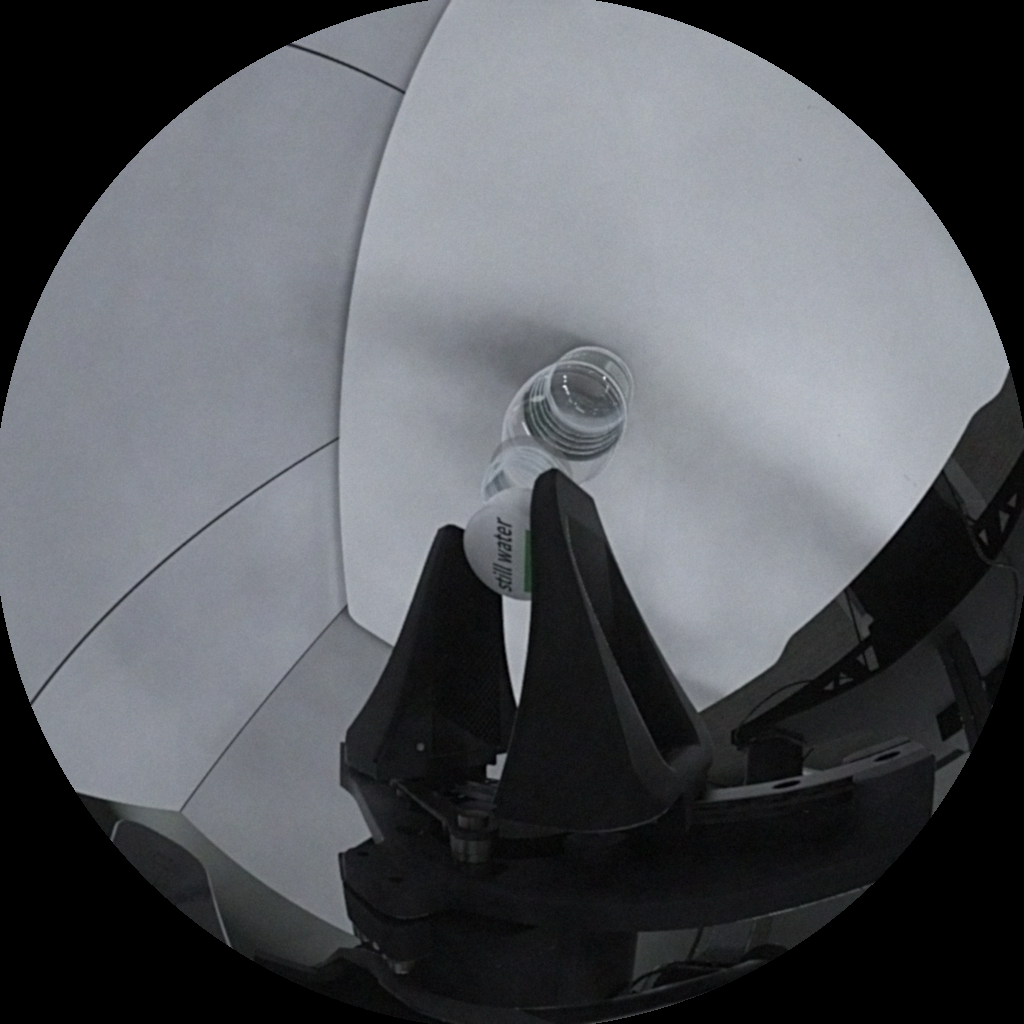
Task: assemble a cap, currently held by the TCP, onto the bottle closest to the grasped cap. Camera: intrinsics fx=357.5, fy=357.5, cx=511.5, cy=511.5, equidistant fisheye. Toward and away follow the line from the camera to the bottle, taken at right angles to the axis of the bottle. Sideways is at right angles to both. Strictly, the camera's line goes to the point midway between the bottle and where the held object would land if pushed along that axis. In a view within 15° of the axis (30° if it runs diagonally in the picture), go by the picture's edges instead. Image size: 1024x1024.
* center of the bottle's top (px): (513, 500)
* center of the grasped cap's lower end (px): (528, 536)
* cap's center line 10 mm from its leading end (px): (513, 553)
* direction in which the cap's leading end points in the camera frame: [0.43, -0.42, 0.80]
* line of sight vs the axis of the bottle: 37 deg
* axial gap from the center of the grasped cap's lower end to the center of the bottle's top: 1.4 cm
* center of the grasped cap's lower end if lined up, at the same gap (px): (497, 523)
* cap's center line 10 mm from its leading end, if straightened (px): (516, 557)
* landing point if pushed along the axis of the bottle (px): (541, 511)
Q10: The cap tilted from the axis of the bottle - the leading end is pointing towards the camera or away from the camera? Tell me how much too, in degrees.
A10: away, 3 deg
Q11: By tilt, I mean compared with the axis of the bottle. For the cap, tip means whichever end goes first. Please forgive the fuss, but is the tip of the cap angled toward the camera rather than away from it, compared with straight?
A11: No
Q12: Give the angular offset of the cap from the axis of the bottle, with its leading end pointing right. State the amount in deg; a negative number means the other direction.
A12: 7
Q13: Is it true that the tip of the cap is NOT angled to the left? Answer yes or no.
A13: yes
